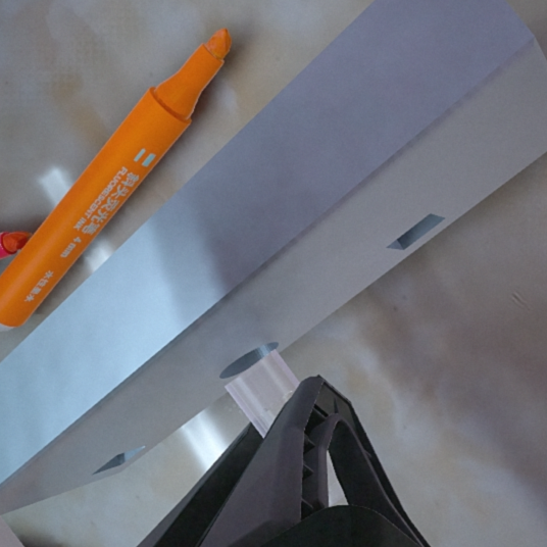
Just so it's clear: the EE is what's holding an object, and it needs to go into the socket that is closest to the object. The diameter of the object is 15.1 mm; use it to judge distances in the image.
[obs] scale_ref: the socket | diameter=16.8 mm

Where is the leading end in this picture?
[249, 367]
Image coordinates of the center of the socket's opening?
[249, 360]
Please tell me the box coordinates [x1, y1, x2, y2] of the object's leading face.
[224, 348, 274, 386]
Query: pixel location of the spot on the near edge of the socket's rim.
[245, 354]
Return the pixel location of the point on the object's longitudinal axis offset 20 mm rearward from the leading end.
[299, 434]
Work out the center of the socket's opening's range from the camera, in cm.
16.8 cm
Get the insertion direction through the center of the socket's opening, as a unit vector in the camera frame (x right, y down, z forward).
[-0.51, -0.82, 0.25]
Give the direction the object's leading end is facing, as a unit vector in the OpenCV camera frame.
[-0.60, -0.80, 0.03]
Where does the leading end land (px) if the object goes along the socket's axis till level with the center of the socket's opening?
[245, 359]
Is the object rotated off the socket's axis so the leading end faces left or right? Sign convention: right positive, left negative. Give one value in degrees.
-6
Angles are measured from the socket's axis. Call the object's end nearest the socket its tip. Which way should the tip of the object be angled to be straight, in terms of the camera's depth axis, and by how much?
Away from the camera, 12°
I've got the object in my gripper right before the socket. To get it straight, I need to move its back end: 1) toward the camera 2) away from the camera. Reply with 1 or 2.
1
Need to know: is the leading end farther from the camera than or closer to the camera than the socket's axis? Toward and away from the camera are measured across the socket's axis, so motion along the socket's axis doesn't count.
closer
